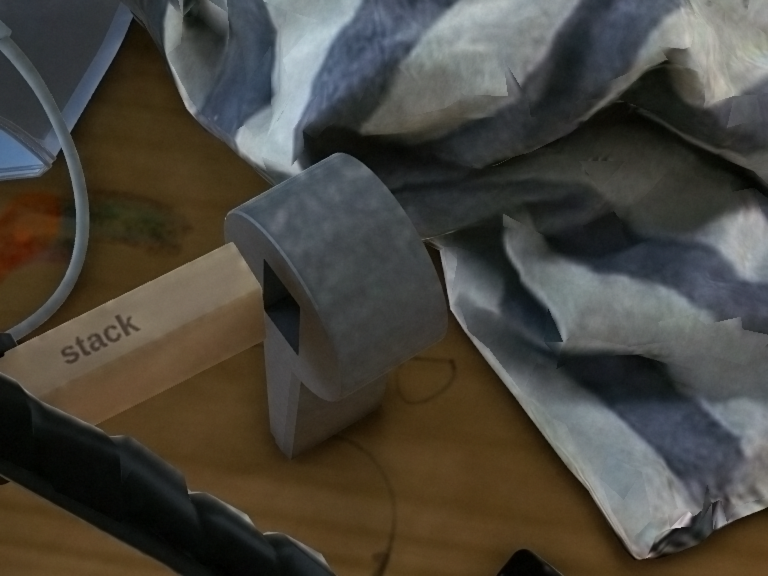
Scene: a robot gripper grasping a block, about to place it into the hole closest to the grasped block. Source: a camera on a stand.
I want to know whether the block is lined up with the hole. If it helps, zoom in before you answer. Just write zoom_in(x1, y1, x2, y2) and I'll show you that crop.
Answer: zoom_in(0, 60, 470, 530)
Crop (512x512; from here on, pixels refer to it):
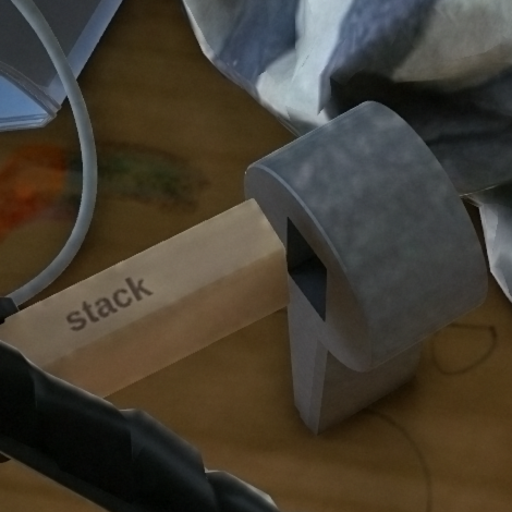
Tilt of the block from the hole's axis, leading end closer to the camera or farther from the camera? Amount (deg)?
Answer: 4° closer
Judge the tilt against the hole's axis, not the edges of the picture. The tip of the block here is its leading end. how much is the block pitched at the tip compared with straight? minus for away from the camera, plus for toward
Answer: +4°
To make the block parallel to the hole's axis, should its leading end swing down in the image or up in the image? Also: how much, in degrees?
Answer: 3° up
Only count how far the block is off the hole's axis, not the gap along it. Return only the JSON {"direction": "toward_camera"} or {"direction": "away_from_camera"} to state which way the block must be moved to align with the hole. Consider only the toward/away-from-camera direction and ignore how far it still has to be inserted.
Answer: {"direction": "away_from_camera"}
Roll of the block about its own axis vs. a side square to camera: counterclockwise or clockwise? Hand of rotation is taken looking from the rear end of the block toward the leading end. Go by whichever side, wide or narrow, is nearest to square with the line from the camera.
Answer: Counterclockwise
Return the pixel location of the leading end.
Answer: (273, 251)
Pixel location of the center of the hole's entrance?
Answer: (306, 270)
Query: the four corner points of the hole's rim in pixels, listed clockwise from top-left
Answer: (287, 215), (327, 268), (325, 323), (286, 271)
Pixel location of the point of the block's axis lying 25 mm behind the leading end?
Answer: (165, 304)
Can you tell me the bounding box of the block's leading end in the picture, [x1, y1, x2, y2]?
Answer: [253, 196, 292, 304]
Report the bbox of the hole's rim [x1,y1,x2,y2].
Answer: [286, 215, 327, 323]
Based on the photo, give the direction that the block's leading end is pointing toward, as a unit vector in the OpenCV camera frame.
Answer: [0.87, -0.44, 0.24]
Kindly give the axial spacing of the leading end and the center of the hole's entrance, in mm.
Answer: 6.9
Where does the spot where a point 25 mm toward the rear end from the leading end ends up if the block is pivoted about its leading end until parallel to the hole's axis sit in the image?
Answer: (169, 309)
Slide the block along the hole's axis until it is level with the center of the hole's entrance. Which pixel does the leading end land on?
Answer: (301, 235)
